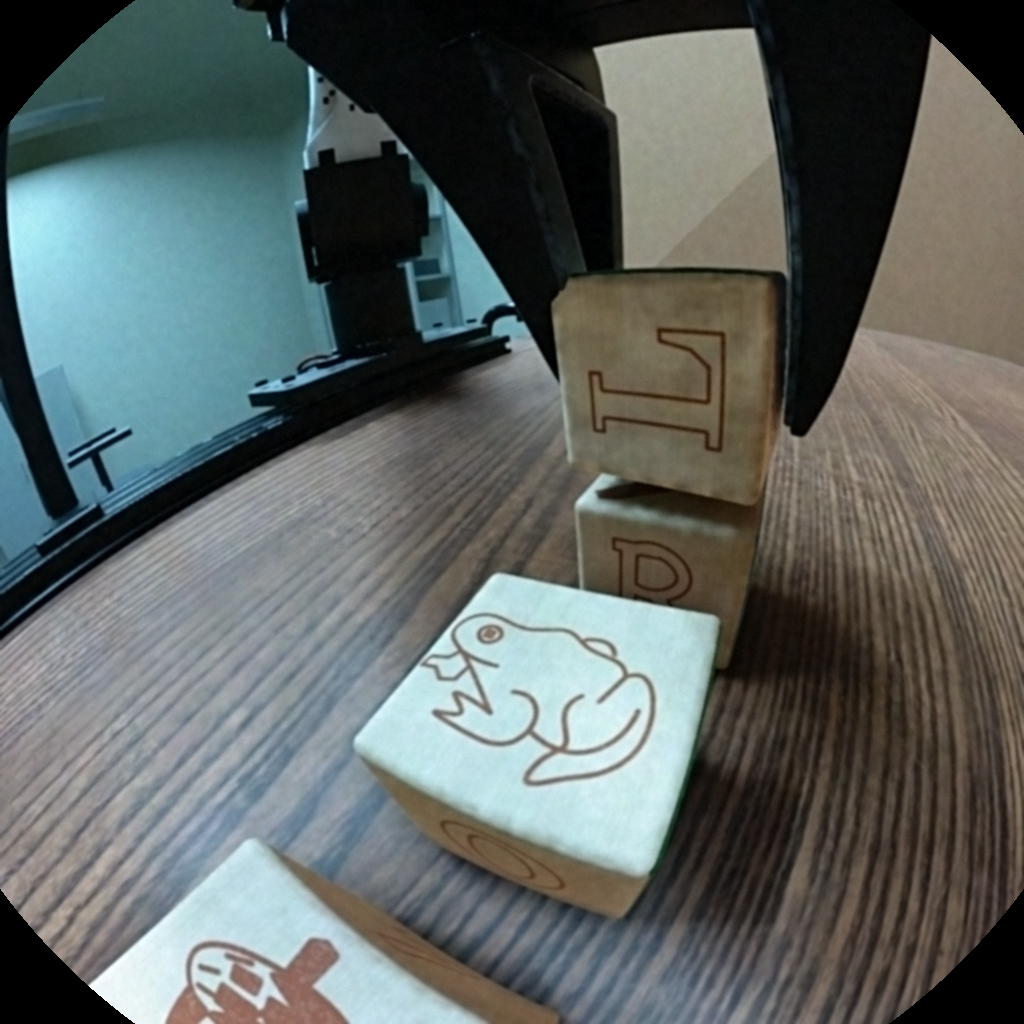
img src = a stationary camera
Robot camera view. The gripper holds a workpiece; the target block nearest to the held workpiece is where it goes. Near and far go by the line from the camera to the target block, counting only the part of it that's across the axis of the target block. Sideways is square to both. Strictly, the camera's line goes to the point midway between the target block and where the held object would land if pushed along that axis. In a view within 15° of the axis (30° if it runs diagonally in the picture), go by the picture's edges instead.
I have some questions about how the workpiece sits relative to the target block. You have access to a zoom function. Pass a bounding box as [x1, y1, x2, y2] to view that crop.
[480, 270, 870, 660]
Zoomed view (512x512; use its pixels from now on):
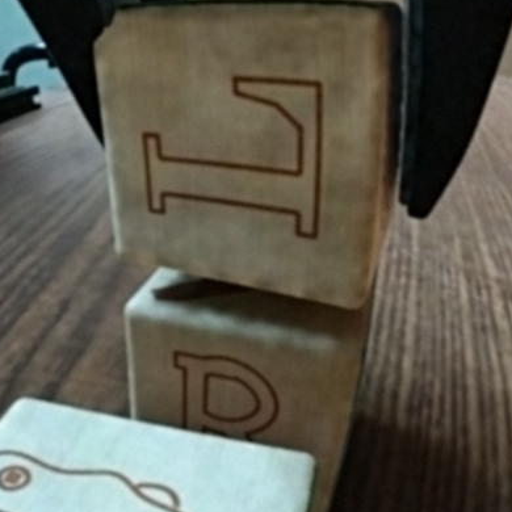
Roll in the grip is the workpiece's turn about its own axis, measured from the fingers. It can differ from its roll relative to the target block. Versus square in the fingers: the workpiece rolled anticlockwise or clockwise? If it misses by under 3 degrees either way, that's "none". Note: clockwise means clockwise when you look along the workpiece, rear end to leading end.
Clockwise
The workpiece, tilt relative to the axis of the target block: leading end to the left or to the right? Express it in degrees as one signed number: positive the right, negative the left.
0
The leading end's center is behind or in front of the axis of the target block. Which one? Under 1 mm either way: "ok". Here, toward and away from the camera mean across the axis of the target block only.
ok
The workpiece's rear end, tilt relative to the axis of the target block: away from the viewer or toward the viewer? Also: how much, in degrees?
Toward, 1 degree
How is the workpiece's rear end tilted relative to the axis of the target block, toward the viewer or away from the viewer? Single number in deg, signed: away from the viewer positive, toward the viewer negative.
-1
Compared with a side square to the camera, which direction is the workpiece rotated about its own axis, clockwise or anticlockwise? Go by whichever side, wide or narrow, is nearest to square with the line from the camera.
Clockwise
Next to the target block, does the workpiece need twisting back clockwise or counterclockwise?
counterclockwise
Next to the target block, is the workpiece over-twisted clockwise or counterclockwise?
clockwise
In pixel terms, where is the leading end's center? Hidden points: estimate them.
(269, 235)
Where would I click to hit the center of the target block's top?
(267, 269)
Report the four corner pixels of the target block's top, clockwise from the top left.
(198, 219), (381, 244), (368, 349), (119, 303)
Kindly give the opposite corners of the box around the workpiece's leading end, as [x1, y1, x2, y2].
[112, 186, 394, 316]
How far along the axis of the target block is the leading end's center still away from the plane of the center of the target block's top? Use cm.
0.51 cm
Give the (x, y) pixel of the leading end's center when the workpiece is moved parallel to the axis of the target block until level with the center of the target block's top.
(268, 271)
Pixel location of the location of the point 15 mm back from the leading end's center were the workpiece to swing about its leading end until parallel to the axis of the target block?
(271, 120)
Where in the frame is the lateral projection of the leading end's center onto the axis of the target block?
(269, 234)
